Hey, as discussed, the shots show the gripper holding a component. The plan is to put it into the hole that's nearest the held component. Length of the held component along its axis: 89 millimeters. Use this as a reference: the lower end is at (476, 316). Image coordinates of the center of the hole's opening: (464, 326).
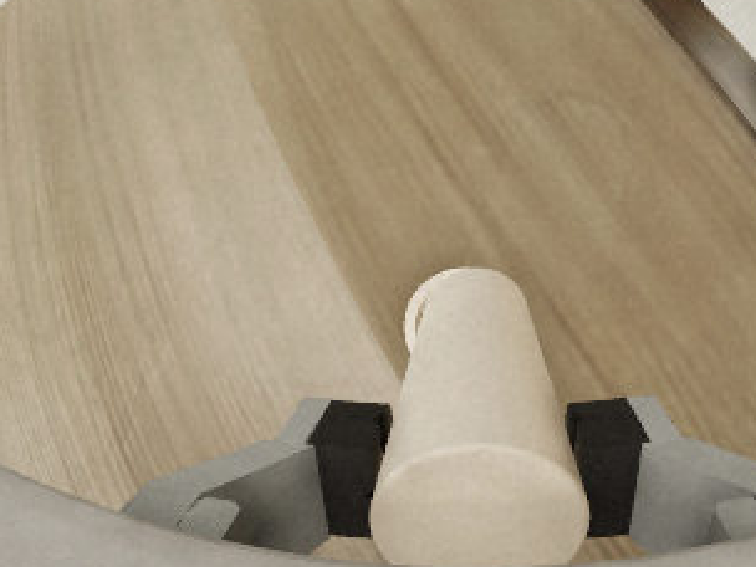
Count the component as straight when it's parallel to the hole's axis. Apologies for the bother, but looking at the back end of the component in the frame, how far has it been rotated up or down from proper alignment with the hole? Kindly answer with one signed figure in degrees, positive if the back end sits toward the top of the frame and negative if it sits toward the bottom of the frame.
-25°
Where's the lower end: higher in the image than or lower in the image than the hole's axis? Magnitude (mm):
0.8 mm higher
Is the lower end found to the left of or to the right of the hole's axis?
right
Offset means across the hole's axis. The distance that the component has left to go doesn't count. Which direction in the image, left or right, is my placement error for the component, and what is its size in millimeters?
Right, 3.7 mm
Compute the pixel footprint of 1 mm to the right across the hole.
3.0
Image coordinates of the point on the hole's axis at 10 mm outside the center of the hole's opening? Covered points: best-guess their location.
(463, 324)
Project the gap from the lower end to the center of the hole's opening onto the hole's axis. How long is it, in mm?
Can't tell exactly from nearly end-on: roughly 23 to 42 mm. A side view would settle it.
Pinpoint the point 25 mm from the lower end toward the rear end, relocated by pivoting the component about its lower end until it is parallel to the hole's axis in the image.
(476, 307)
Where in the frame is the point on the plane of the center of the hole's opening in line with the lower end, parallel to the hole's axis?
(475, 324)
